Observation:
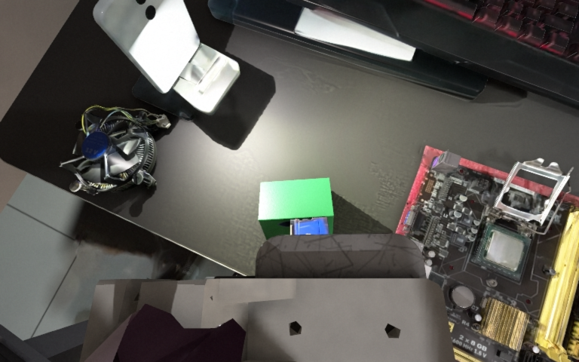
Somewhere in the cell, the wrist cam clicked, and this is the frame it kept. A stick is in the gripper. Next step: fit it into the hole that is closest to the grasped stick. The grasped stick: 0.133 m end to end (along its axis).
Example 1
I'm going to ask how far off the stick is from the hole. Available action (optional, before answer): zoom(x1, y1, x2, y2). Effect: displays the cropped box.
zoom(270, 170, 380, 280)
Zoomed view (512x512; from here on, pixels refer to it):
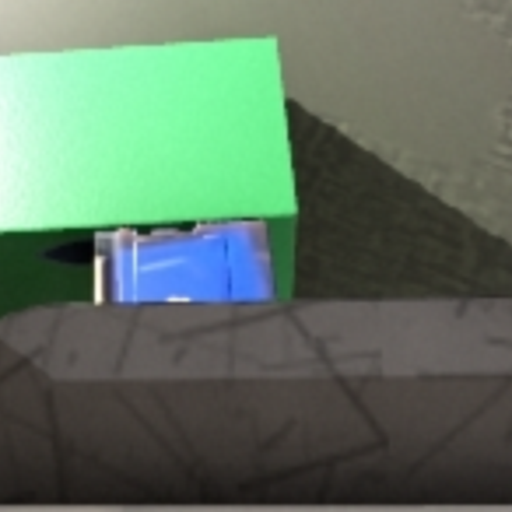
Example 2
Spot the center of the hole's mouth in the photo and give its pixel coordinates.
[133, 250]
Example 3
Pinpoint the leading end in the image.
[180, 230]
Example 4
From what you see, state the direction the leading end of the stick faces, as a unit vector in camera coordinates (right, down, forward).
[0.01, -0.63, 0.78]
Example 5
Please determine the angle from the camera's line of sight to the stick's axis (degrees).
47
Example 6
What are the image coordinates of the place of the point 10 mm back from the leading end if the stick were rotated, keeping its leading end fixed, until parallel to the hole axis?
[183, 277]
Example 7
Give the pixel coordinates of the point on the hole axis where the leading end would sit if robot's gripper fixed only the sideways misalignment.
[134, 263]
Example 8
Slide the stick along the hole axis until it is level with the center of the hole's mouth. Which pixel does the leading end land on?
[179, 216]
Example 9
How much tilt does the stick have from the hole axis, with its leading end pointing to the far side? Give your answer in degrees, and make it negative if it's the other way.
14
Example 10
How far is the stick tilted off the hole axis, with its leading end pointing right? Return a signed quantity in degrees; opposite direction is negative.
0
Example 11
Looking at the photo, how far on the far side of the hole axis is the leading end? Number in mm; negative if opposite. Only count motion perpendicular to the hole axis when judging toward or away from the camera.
-13
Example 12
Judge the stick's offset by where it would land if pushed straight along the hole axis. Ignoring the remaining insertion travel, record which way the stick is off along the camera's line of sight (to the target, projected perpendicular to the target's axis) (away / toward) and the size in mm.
Toward, 13 mm
